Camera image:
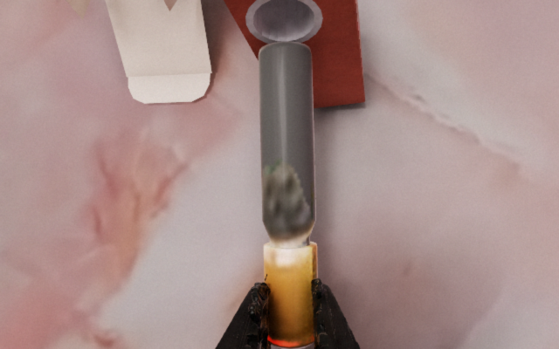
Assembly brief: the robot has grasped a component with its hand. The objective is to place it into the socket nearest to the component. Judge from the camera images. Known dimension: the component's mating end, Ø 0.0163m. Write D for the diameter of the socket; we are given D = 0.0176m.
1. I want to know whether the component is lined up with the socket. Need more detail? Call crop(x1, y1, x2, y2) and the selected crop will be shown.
crop(130, 0, 430, 300)
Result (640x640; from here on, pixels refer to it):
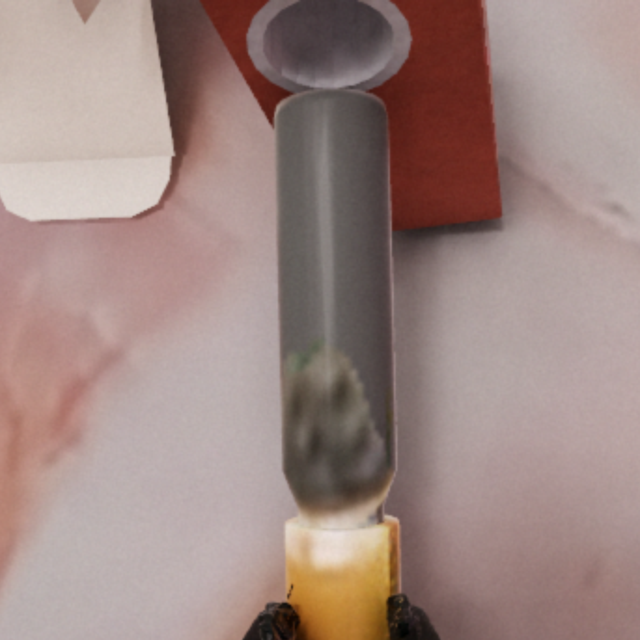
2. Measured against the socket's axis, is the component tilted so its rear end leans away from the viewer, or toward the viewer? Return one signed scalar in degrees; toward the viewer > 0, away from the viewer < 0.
-16
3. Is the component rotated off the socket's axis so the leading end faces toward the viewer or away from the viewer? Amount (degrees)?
16 degrees toward
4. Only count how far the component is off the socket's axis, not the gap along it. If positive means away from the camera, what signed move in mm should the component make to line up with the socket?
-8 mm
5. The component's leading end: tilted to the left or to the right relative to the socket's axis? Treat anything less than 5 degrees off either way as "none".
none
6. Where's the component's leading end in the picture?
(330, 108)
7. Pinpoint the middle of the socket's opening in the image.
(328, 46)
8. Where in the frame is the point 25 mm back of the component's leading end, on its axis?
(334, 283)
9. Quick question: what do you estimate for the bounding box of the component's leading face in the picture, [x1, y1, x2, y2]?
[274, 87, 387, 127]
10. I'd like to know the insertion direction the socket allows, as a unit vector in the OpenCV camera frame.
[0.00, -0.96, 0.28]
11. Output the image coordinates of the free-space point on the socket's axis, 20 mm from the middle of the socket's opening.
(329, 178)
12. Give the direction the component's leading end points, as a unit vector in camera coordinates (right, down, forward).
[-0.02, -1.00, 0.01]
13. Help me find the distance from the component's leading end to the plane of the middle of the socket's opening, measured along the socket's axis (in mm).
4
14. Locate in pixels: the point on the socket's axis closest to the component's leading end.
(328, 69)
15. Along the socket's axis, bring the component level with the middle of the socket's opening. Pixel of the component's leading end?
(330, 86)
